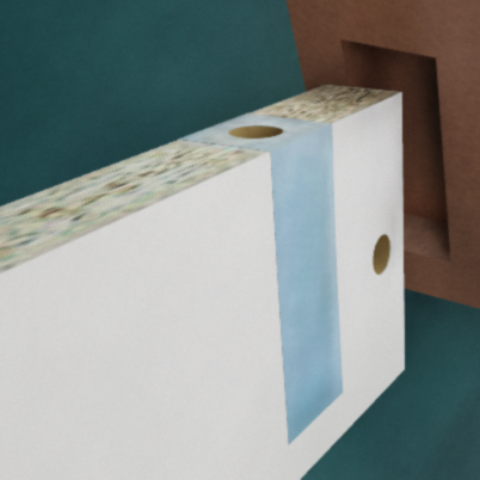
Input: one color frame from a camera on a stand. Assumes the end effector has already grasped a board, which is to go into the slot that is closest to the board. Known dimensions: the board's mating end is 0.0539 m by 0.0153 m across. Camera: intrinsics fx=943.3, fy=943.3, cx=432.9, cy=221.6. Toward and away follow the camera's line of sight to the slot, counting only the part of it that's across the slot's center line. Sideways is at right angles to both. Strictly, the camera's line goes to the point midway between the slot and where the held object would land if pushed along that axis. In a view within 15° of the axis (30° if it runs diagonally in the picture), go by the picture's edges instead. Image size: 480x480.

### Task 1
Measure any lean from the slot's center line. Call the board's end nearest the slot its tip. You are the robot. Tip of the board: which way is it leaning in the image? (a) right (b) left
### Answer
a
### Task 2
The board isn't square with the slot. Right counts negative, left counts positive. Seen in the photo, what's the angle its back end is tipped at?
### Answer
15°
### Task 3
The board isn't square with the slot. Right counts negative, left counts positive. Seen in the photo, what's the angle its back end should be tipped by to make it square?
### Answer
-15°
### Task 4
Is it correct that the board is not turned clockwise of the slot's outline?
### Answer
Yes
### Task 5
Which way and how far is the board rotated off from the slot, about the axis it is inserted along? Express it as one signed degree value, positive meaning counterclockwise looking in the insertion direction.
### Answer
+8°
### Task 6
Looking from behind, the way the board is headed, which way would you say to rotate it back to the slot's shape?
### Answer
Clockwise.
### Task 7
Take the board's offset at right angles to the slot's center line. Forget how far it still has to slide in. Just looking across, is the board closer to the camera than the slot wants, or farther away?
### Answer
farther away
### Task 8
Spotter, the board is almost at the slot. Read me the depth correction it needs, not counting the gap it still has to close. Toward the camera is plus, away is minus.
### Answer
+1 mm
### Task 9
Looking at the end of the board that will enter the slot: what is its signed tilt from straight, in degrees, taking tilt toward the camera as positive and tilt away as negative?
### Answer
-25°
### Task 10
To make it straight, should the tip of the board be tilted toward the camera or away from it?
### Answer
The tip should be tilted 25° toward the camera.
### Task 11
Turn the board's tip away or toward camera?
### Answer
toward
